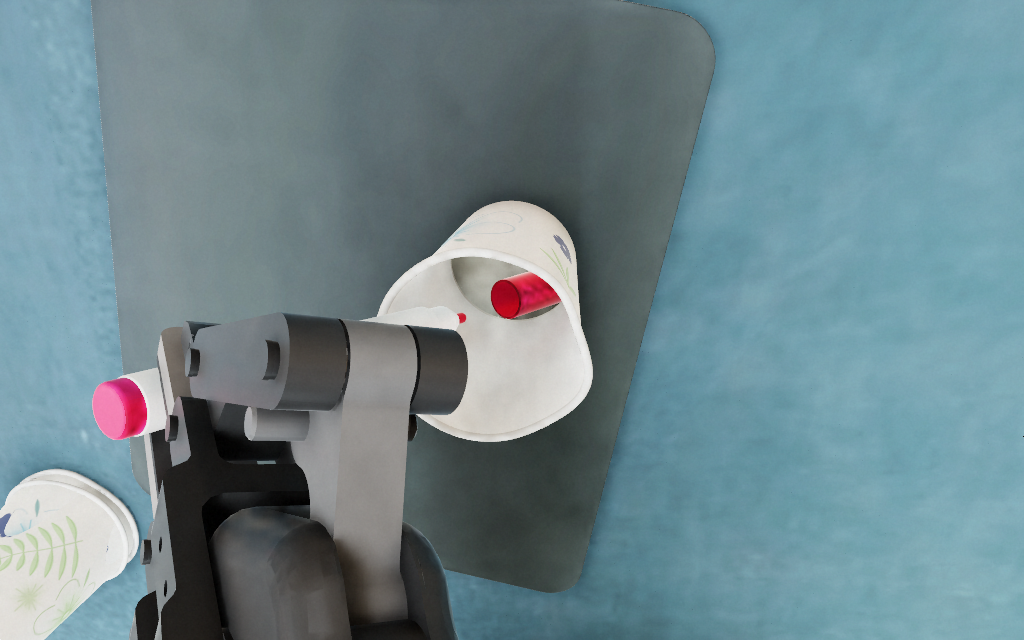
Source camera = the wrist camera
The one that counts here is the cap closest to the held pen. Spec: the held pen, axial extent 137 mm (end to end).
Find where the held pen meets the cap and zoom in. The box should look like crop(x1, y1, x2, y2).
crop(370, 220, 540, 390)
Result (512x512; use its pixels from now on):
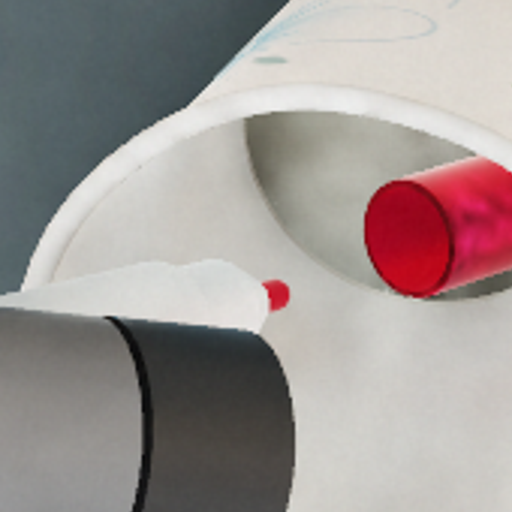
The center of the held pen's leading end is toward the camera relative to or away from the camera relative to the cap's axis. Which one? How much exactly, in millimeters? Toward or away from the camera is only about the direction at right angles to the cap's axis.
away, 1 mm
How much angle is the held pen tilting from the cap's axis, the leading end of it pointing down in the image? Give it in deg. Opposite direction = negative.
2
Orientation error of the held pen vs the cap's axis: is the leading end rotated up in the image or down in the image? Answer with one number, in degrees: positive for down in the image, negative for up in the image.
2
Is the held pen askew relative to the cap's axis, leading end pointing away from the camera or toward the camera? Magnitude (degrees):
away, 11 deg
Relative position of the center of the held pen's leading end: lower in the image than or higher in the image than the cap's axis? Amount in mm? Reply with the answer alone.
lower, 2 mm
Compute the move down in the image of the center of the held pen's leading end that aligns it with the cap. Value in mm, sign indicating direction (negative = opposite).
-2
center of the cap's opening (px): (407, 239)
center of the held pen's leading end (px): (281, 292)
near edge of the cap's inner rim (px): (445, 227)
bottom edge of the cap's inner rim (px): (423, 290)
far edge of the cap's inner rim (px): (371, 251)
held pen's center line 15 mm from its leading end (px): (208, 312)
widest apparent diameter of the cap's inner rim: 106 px
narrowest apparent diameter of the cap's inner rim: 78 px
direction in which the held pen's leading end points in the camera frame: [0.51, -0.15, 0.85]
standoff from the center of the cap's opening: 23 mm
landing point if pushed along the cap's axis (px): (405, 253)
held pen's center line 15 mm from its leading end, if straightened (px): (193, 321)
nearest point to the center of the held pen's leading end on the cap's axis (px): (284, 278)
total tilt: 11 deg
